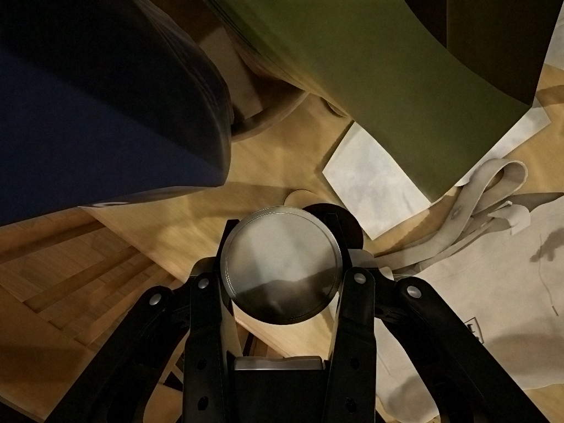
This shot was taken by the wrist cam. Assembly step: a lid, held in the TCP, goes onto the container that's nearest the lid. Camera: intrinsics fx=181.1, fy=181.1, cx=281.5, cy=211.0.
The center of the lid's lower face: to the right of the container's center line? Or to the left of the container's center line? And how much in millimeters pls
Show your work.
Leading end at x=281, y=262, container at x=322, y=243
Gap along the axis ≈ 31.2 mm
Pushed straight on, it lands at x=282, y=241
Its miss has a component of 37.9 px to the left
Scale that way ≈ 1.51 px/mm
Offset = 37.9 / 1.51 = 25.1 mm
Final answer: left, 25.1 mm

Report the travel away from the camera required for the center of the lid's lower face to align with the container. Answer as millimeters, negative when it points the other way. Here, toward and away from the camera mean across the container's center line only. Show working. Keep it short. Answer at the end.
Leading end at x=281, y=262, container at x=322, y=243
Gap along the axis ≈ 31.2 mm
Pushed straight on, it lands at x=282, y=241
Its miss has a component of 12.2 px nearer to the camera
Scale that way ≈ 1.44 px/mm
Offset = 12.2 / 1.44 = 8.5 mm
Final answer: 8.5
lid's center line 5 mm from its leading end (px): x=280, y=266
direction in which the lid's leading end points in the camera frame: [0.04, -0.10, 0.99]
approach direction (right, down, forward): [0.02, -0.17, 0.98]
